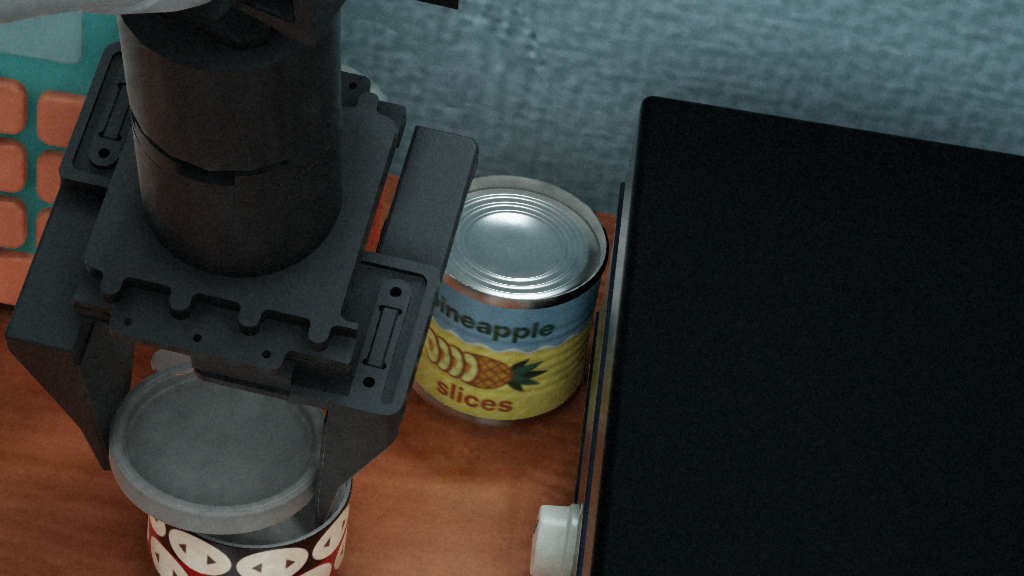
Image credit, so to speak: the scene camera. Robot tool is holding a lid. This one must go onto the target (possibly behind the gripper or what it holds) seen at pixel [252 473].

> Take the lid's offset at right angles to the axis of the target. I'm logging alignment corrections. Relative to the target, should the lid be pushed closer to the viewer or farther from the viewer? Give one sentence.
It should be pushed farther from the viewer.
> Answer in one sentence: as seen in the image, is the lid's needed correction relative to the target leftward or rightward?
Its needed correction is rightward.
